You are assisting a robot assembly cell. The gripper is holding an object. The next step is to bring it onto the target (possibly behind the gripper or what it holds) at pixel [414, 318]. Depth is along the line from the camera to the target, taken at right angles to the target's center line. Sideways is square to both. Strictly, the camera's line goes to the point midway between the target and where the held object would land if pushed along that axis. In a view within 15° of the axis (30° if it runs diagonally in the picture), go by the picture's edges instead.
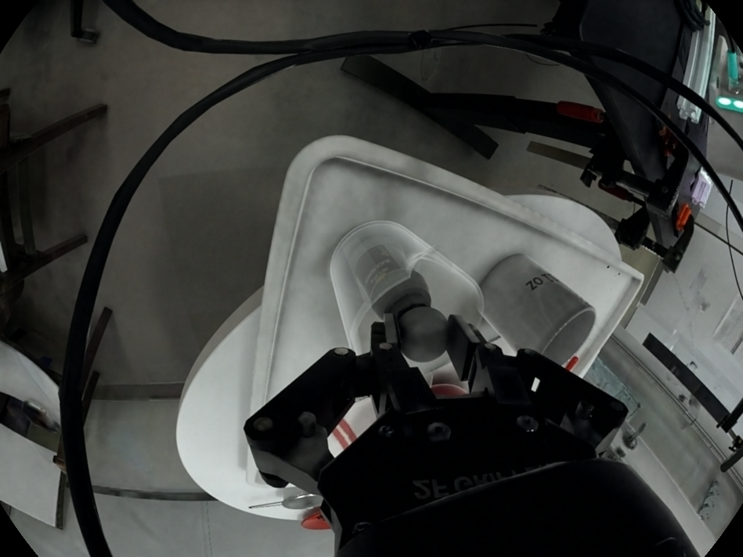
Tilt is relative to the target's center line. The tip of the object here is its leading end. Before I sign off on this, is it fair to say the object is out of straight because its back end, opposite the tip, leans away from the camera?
No
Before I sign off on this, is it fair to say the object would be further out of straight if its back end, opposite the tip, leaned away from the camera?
No
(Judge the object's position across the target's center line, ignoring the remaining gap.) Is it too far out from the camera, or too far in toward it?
Too far out from the camera, 2 mm.
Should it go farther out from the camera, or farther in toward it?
Farther in toward the camera, 2 mm.
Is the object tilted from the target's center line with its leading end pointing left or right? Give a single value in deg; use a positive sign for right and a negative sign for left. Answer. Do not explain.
6
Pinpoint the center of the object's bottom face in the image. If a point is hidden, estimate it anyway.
(422, 332)
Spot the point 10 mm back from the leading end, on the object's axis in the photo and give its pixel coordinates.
(424, 340)
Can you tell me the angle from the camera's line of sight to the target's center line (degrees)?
48°
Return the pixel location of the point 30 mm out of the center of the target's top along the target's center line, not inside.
(437, 353)
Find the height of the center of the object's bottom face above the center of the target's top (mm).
10 mm
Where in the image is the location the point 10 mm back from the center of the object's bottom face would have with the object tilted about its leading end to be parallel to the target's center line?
(429, 344)
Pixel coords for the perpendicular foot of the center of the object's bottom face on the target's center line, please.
(421, 329)
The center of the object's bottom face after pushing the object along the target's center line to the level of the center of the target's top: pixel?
(414, 320)
